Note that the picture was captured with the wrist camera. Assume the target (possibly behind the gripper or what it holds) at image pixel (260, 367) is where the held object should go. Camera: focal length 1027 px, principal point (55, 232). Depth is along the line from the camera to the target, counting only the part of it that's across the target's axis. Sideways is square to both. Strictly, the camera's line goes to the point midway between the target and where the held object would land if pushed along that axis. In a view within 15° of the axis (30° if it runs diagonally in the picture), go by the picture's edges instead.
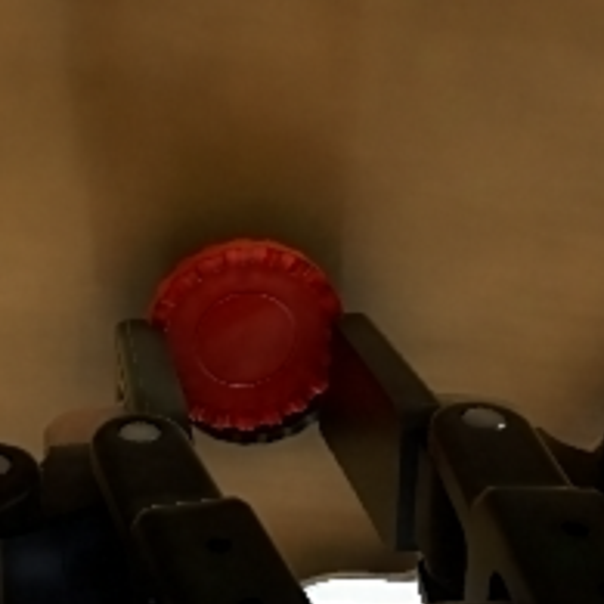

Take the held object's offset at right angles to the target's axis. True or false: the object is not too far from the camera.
True

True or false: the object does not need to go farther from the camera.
False

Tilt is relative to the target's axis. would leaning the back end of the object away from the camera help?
yes

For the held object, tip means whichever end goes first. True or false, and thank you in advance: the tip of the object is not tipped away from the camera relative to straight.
False
